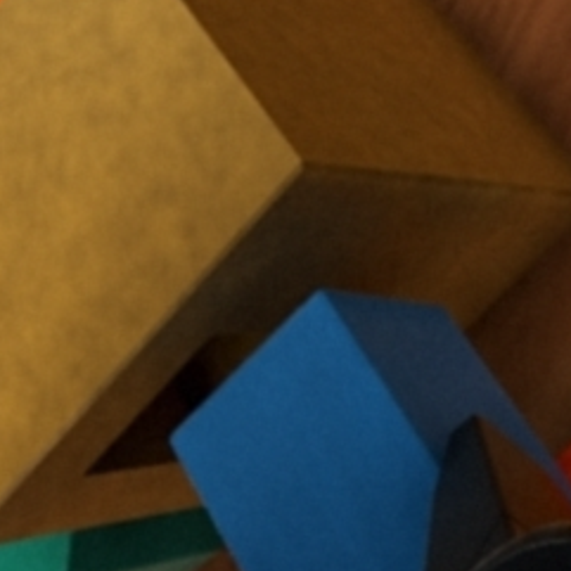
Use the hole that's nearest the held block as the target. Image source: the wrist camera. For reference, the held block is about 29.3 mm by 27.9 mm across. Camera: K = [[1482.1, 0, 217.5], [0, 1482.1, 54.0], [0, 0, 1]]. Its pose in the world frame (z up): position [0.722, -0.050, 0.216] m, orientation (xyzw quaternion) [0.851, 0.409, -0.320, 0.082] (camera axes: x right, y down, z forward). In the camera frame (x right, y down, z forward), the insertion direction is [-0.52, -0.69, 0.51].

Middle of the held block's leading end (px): [309, 367]
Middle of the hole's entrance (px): [216, 400]
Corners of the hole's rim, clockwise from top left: [211, 335], [344, 328], [221, 455], [80, 476]
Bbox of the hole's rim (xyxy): [80, 328, 344, 476]
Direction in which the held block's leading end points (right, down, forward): [-0.47, -0.68, 0.55]
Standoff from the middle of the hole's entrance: 8.6 mm
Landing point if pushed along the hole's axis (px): [272, 314]
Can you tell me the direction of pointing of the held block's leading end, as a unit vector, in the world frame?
[-0.99, -0.08, -0.06]
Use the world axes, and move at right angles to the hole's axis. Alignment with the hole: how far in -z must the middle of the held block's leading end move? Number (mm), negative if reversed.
6.1
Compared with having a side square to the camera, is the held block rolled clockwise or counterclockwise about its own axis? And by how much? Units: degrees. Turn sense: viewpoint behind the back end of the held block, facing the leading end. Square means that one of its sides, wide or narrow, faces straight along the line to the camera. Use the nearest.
27 degrees counterclockwise
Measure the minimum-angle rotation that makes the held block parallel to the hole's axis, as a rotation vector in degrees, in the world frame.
[0, 3, 0]
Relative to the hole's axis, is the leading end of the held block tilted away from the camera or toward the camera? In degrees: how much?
3 degrees away
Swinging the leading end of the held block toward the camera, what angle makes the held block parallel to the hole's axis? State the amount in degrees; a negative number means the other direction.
3
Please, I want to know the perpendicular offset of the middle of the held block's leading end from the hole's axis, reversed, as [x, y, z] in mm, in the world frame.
[1.6, -18.0, -6.1]
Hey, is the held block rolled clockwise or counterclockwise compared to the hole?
Clockwise
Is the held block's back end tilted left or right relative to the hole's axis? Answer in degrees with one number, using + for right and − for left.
-2
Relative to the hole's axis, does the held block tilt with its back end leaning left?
Yes
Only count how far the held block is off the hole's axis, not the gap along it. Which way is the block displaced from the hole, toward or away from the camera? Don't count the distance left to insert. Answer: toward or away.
toward
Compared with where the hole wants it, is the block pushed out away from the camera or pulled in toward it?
Pulled in
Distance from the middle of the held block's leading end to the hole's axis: 19.1 mm
